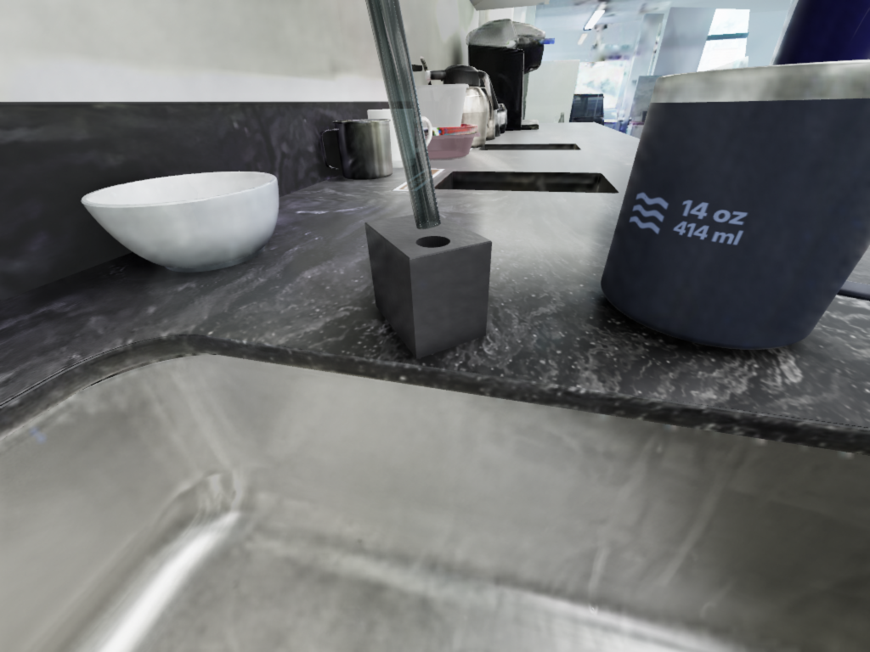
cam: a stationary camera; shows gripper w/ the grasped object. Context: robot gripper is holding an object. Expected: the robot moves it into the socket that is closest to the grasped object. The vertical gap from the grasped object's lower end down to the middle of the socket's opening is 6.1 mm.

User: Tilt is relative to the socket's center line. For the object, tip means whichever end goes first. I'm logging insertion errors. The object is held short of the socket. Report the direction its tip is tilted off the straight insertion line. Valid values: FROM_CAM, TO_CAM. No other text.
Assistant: TO_CAM

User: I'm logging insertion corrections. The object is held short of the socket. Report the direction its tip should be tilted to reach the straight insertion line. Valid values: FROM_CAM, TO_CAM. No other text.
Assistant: FROM_CAM
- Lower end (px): (428,225)
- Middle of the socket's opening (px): (433,241)
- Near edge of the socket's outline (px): (433,247)
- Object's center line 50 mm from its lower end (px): (398,78)
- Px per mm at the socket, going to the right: 2.4
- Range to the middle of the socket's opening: 14.6 cm
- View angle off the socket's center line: 71°
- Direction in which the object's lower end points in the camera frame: [0.20, 0.84, 0.51]
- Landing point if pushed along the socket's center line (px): (429,239)
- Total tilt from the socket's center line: 10°
